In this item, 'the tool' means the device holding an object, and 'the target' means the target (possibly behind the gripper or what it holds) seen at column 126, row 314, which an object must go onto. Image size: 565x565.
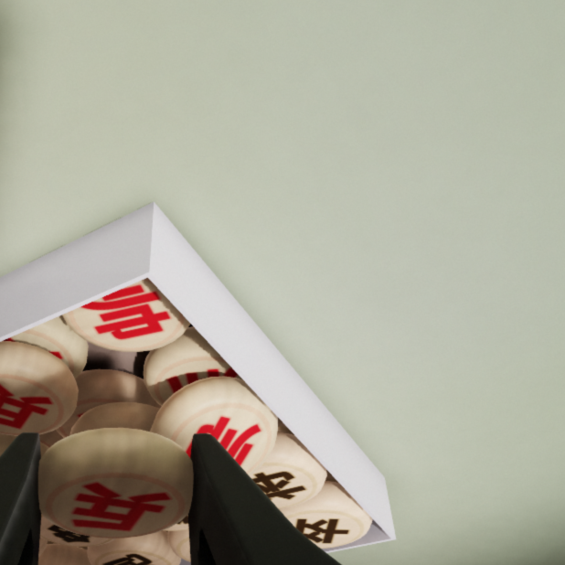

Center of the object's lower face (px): [115, 463]
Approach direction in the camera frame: [0.06, -0.75, 0.66]
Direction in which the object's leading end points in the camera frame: [-0.02, -0.74, 0.67]
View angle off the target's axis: 49°
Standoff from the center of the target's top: 29 mm
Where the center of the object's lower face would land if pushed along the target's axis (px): [127, 329]
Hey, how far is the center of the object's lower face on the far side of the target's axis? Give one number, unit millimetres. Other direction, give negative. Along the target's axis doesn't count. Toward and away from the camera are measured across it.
4
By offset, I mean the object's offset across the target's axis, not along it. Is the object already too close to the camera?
No
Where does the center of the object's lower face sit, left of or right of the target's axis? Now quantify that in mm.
0 mm
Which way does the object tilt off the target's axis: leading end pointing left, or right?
Left
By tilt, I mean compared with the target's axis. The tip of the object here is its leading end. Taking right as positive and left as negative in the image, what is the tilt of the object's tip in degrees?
-4°
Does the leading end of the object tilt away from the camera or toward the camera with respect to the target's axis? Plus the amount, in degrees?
Away, 1°
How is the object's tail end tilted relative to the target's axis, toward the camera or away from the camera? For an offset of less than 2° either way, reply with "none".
none
